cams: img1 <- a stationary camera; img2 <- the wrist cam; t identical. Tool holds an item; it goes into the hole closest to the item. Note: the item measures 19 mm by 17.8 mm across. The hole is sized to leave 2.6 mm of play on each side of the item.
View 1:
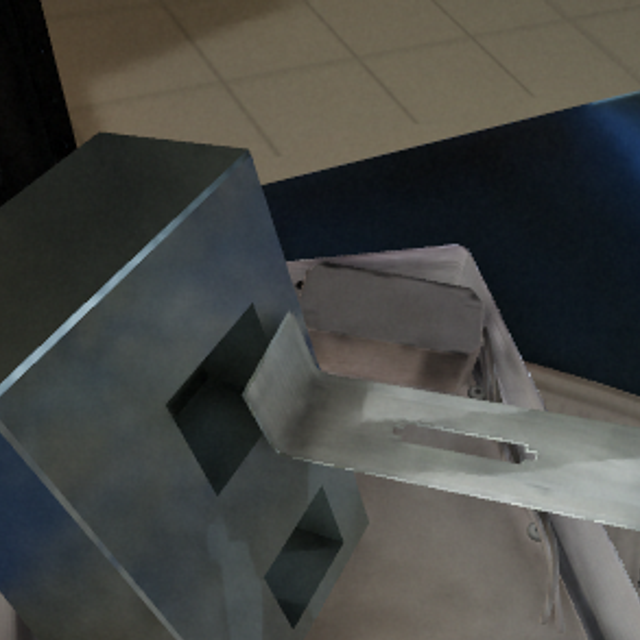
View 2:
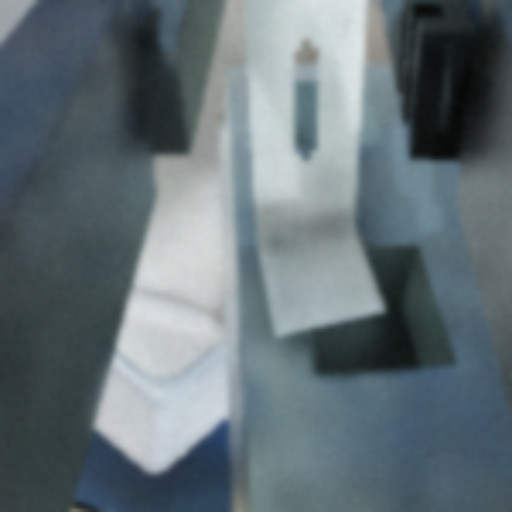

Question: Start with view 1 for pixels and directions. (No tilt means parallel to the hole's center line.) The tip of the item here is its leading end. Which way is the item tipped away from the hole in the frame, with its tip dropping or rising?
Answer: dropping
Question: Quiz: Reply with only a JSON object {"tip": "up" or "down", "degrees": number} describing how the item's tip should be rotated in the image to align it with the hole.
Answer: {"tip": "up", "degrees": 3.4}
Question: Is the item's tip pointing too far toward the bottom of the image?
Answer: Yes
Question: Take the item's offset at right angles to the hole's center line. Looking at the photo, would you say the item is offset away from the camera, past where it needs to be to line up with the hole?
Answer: Yes
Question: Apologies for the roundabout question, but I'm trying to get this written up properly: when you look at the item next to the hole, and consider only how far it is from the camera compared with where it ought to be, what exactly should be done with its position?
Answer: Move it closer to the camera
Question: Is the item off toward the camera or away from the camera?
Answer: away from the camera
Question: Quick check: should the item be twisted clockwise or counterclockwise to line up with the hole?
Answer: clockwise
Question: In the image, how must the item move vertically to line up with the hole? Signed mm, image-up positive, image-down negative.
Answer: -4.9 mm
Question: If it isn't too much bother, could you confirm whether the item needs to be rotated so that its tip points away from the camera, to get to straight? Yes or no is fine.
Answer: Yes
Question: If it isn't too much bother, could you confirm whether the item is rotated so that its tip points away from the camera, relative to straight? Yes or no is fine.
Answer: No
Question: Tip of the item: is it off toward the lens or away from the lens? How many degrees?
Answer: Toward the lens, 3.7°
